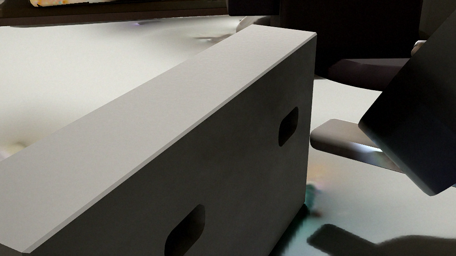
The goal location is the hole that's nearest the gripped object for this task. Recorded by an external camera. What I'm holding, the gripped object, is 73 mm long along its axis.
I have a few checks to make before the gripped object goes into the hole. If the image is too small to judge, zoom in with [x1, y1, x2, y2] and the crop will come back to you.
[200, 70, 370, 240]
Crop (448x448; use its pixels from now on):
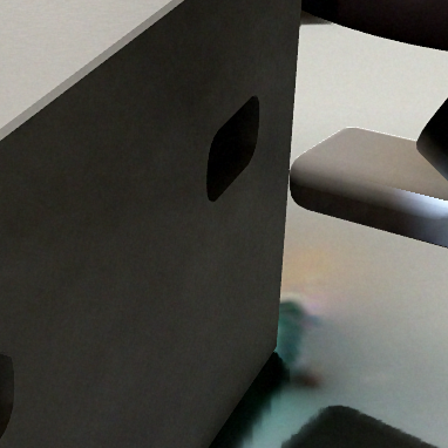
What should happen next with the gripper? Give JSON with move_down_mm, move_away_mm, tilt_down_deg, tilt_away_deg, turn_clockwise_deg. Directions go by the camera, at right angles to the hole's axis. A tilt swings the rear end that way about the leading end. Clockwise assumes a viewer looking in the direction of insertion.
{"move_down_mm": 0.3, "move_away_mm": -11.6, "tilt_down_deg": -2, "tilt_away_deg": 14, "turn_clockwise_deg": 0}
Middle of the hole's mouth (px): [234, 147]
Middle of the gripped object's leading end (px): [312, 162]
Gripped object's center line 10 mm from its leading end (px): [381, 179]
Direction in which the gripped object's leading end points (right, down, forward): [-0.75, -0.21, 0.63]
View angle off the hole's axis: 71.7°
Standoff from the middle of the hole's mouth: 7.1 mm
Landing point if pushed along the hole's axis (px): [261, 151]
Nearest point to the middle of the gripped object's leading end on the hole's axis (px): [288, 159]
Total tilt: 13.9°
